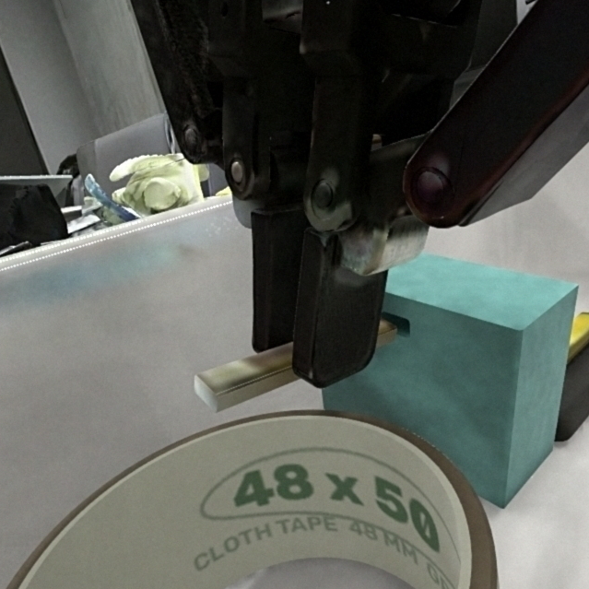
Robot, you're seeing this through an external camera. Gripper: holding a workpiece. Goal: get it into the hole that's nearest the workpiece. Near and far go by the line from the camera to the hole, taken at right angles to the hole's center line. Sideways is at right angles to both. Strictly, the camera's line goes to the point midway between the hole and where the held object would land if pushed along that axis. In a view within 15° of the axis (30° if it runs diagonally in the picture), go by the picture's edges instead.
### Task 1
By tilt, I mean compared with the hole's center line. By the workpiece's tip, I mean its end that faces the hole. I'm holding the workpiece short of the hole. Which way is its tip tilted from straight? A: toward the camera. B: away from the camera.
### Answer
B
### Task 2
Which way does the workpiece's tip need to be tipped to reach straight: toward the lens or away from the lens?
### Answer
Toward the lens, by 7°.
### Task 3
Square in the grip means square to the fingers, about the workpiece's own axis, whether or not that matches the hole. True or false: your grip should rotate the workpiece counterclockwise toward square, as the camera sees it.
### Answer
True
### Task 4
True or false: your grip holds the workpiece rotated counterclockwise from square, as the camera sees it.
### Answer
False
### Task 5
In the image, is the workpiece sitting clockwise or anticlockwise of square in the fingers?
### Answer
clockwise
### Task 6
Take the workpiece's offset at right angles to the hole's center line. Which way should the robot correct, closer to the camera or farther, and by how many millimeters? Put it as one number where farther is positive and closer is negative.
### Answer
+1.3 mm
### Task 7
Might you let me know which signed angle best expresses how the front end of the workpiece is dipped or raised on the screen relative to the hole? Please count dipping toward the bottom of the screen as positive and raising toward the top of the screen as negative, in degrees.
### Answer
+7°
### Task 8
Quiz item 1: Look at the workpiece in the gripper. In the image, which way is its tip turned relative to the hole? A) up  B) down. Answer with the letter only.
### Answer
B
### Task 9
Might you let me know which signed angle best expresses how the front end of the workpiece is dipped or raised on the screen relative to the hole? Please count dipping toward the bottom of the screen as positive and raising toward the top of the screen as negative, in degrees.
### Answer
+7°
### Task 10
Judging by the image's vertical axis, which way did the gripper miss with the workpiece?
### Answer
Up
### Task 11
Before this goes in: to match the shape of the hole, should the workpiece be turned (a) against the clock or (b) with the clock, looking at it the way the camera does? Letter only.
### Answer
a
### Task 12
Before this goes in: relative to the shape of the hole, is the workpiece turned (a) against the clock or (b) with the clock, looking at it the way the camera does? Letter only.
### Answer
b
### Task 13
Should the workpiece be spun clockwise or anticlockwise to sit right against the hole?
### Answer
anticlockwise
